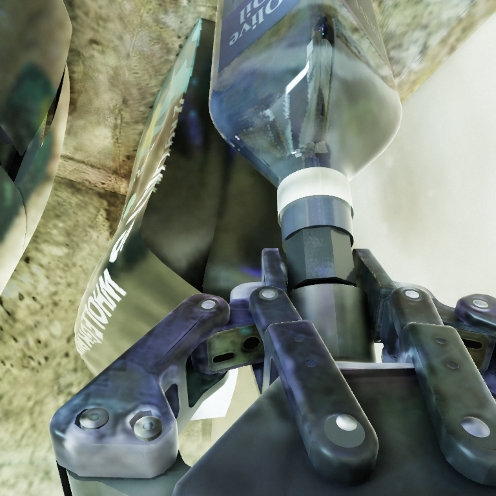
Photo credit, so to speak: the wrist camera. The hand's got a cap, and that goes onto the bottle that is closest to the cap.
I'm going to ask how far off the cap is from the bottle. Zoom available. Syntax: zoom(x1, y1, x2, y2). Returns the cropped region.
zoom(240, 250, 380, 390)
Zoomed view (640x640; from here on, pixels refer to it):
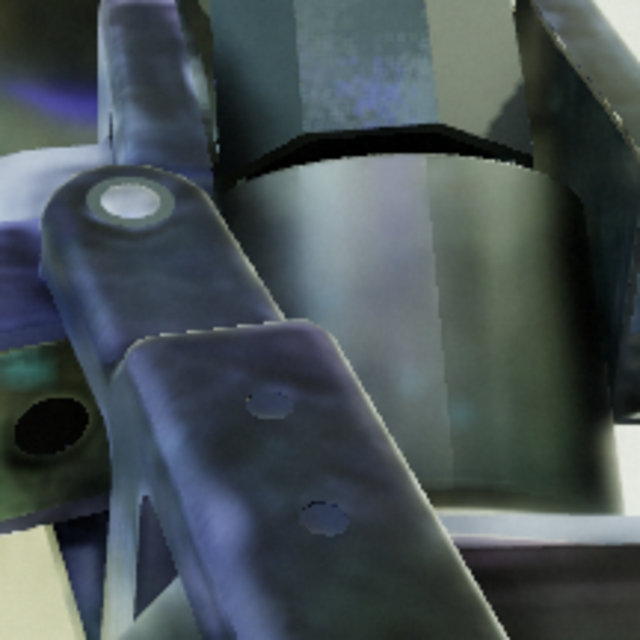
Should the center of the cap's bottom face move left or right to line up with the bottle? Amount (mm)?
left, 0.2 mm
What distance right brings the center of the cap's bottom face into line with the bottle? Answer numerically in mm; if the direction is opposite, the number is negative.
-0.2
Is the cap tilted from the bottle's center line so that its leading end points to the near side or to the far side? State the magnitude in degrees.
near side, 3°
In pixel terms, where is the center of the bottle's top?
[377, 194]
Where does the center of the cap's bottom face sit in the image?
[382, 227]
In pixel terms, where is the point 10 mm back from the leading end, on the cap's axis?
[392, 346]
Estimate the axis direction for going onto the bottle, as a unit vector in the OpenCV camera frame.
[0.00, -0.86, 0.51]
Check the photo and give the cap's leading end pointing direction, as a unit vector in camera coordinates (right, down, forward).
[0.01, -0.89, 0.46]
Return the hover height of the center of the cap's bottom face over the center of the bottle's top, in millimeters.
2.9 mm
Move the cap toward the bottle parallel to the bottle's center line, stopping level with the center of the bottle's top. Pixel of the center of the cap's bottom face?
[379, 195]
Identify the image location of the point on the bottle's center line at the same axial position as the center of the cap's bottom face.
[380, 226]
